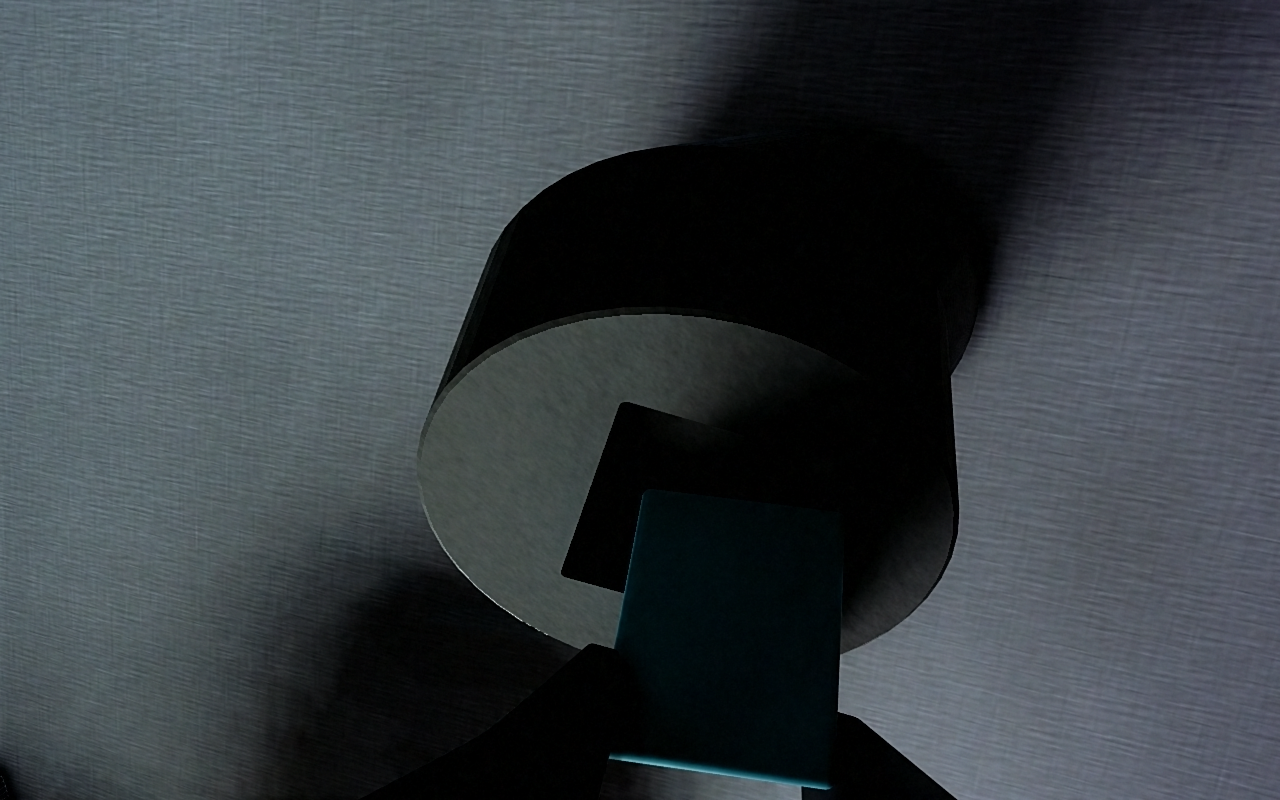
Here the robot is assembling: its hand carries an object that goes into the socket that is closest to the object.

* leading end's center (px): (734, 579)
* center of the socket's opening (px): (680, 520)
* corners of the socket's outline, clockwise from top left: (621, 400), (819, 457), (730, 622), (559, 575)
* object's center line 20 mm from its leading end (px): (721, 696)
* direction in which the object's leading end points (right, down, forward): [0.15, -0.73, 0.67]
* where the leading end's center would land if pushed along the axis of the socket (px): (736, 557)

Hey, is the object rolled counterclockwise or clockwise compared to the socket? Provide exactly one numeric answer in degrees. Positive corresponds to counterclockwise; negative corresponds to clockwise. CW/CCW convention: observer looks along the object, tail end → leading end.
13

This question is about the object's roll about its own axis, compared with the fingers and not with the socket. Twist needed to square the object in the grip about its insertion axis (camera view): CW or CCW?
CW

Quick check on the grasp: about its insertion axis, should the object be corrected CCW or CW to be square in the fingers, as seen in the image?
CW

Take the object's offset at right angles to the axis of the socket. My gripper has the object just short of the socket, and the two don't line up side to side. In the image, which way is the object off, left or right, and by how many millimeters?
Right, 9.3 mm

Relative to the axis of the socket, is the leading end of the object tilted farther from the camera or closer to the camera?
closer

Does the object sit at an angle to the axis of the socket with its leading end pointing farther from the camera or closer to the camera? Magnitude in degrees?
4° closer

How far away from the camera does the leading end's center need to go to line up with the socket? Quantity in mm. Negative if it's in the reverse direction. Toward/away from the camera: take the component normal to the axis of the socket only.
-6.8

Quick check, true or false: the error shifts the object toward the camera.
False
